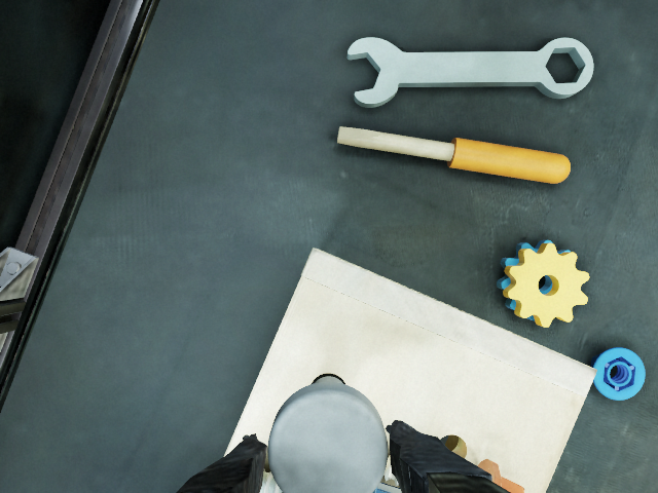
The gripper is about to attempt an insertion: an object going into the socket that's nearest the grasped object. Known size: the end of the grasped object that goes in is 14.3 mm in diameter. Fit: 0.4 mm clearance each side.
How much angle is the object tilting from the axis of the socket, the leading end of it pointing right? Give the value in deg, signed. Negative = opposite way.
1
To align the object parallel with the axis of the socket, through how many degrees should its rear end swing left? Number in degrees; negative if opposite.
-1
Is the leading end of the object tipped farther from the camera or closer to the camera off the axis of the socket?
farther
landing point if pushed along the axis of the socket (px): [328, 388]
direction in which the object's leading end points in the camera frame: [0.00, 0.04, 1.00]
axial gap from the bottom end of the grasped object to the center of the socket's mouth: 7.7 mm
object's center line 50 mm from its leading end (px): [327, 445]
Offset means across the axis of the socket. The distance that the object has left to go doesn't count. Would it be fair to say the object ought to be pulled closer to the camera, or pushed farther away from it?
pushed
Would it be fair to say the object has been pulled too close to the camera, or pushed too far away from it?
pulled
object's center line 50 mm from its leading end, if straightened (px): [329, 452]
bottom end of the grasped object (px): [328, 394]
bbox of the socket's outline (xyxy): [309, 373, 347, 411]
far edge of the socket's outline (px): [328, 411]
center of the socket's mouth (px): [328, 392]
